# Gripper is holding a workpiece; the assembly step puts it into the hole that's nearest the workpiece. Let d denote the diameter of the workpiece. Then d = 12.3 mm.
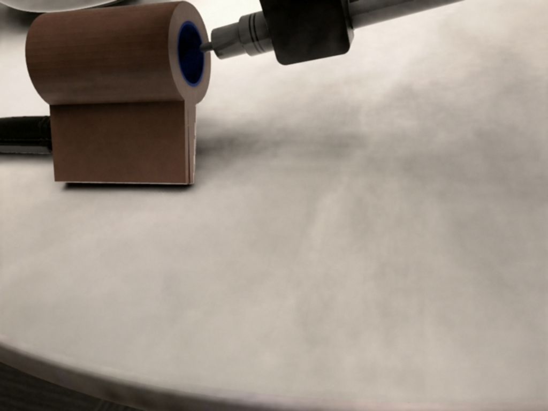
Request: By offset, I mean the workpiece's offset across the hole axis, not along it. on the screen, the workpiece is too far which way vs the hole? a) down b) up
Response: b
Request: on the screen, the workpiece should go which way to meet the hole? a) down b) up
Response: a
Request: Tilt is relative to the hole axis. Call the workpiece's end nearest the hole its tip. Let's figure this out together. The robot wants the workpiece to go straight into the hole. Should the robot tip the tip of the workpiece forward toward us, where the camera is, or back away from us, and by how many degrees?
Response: Forward toward us, 3 degrees.
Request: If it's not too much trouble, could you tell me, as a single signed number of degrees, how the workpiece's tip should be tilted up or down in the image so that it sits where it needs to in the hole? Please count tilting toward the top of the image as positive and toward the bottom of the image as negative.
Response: +10°
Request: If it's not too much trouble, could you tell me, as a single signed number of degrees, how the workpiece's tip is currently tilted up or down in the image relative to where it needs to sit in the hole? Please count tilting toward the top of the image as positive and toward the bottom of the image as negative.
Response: -10°
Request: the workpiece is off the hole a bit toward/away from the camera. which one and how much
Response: away, 2.7 mm
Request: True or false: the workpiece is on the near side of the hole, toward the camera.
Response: False
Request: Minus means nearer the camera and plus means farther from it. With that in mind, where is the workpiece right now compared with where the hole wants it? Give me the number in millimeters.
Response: +2.7 mm
